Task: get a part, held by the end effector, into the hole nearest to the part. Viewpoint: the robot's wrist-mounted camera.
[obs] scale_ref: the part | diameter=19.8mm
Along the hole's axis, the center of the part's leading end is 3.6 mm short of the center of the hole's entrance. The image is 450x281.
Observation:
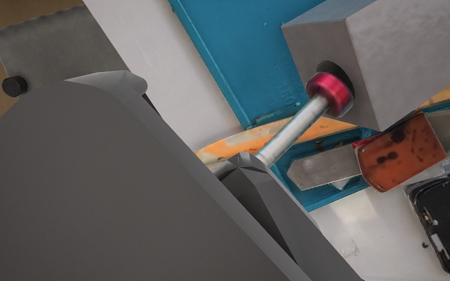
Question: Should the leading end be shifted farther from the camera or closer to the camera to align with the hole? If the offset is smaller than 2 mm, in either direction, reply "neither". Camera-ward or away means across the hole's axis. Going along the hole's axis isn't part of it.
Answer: farther

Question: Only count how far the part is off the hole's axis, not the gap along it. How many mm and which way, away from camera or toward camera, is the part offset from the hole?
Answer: 3.8 mm toward the camera.

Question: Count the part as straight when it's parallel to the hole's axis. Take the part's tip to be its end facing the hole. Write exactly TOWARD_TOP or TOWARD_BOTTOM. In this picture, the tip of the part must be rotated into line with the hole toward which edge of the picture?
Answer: TOWARD_BOTTOM
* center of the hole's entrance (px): (334, 85)
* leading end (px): (334, 89)
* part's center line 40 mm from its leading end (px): (267, 156)
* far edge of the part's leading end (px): (324, 95)
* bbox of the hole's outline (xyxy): [316, 60, 355, 108]
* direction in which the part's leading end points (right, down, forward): [0.71, -0.68, 0.19]
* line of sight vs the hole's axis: 59 degrees
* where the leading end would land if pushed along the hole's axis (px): (341, 85)
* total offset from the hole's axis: 4.1 mm
